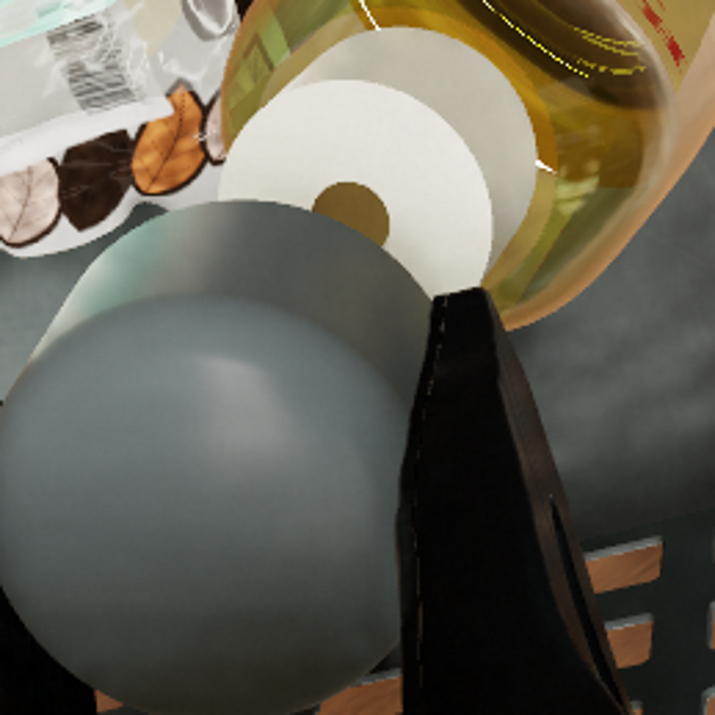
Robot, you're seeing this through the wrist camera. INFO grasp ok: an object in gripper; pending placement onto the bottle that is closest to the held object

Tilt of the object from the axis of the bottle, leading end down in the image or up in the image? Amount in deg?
up, 1°
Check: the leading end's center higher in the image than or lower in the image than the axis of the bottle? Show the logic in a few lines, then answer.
Leading end at (254, 397), bottle at (349, 221)
Gap along the axis ≈ 33.3 mm
Pushed straight on, it lands at (361, 264)
Its miss has a component of 42.2 px down in the image
Scale that way ≈ 9.77 px/mm
Offset = 42.2 / 9.77 = 4.3 mm
So: lower
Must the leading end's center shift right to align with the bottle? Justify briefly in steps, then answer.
Leading end at (254, 397), bottle at (349, 221)
Gap along the axis ≈ 33.3 mm
Pushed straight on, it lands at (361, 264)
Its miss has a component of 12.4 px right
Scale that way ≈ 9.97 px/mm
Offset = 12.4 / 9.97 = 1.2 mm
So: no
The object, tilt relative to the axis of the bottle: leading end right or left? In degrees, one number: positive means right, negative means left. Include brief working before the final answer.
Leading end at (254, 397)
20 mm back along its center line: (207, 515)
If it were straight, that would be at (165, 506)
The difference has a component of 40.5 px right
At about 13.36 px/mm, that's 40.5 / 13.36 = 3.0 mm
Its rear end leans asin(3.0 / 20) = 9° that way, so its leading end points left
So: -9
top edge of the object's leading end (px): (250, 198)
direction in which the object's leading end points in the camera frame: [0.11, -0.27, 0.96]
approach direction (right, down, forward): [0.26, -0.24, 0.94]
